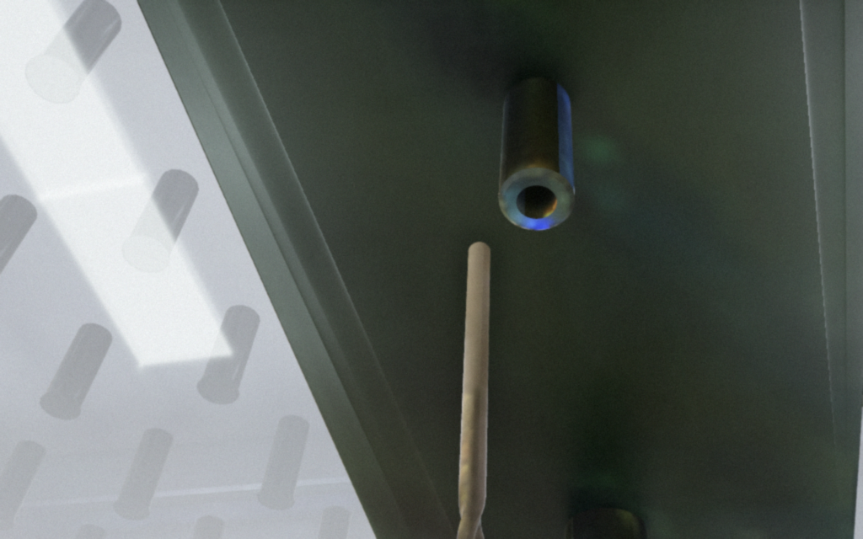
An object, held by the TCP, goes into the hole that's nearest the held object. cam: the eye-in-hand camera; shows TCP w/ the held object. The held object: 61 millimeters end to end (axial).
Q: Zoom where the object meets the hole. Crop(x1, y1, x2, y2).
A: crop(270, 100, 690, 520)
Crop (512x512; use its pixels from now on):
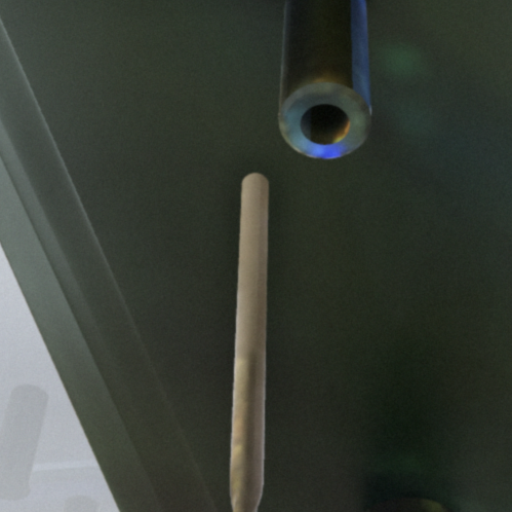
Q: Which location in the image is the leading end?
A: (255, 181)
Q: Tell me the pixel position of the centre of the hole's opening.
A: (324, 124)
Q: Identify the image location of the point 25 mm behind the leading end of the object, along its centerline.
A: (247, 460)
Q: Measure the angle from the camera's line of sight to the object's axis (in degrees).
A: 42.1°
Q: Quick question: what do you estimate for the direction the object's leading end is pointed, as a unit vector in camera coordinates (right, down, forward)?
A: [0.05, -0.69, 0.73]
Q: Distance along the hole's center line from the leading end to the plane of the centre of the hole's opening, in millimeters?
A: 1.2 mm
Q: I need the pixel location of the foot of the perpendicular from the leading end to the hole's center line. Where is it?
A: (324, 134)
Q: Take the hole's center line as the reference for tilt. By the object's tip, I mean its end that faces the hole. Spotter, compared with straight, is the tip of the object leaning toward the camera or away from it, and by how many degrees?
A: Toward the camera, 3.1°
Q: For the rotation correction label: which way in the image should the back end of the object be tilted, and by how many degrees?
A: Left, 1.7°
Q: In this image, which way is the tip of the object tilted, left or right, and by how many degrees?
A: Left, 1.7 degrees
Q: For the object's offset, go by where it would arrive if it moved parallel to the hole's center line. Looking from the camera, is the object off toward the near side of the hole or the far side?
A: Far side
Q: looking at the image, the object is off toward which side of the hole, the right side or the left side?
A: the left side
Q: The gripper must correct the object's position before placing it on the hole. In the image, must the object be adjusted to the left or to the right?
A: To the right
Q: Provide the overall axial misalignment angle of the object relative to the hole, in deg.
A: 3.5°
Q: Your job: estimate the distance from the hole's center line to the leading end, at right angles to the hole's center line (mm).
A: 6.8 mm
